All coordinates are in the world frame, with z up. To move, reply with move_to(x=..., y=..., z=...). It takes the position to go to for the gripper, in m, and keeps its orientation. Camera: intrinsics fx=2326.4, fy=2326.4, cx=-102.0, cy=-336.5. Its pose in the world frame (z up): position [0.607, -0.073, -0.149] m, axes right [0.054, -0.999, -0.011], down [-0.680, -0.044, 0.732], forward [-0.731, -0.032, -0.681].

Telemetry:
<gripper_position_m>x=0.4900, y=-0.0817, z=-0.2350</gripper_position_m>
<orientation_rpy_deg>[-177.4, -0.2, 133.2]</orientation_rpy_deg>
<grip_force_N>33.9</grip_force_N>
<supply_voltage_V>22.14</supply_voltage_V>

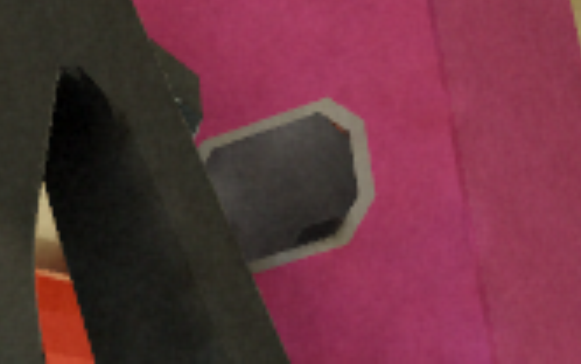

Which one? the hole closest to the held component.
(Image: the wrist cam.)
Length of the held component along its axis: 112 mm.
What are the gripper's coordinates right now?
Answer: x=0.4900, y=-0.0817, z=-0.2350

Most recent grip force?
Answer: 33.9 N

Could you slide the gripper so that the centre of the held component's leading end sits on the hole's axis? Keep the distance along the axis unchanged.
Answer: move_to(x=0.4909, y=-0.0829, z=-0.2365)

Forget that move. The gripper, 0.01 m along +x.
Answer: move_to(x=0.5000, y=-0.0817, z=-0.2350)
